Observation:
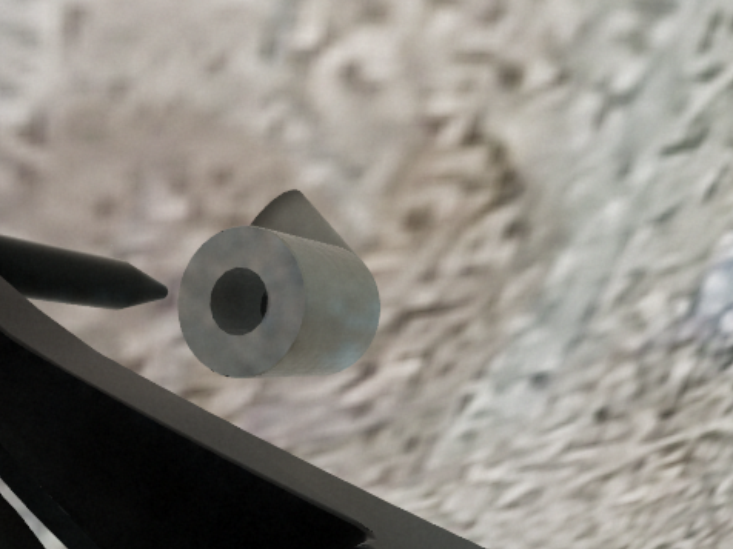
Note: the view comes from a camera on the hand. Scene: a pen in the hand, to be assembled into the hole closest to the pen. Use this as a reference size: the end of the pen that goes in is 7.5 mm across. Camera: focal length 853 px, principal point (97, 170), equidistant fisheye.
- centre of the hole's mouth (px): (238, 301)
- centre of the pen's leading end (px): (168, 293)
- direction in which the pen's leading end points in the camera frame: [0.61, 0.20, 0.76]
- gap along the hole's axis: 21 mm
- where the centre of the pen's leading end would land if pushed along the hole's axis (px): (238, 301)
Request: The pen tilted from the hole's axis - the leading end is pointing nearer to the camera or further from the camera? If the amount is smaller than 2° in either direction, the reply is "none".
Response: further
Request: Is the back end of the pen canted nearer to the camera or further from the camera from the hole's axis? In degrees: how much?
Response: nearer, 4°
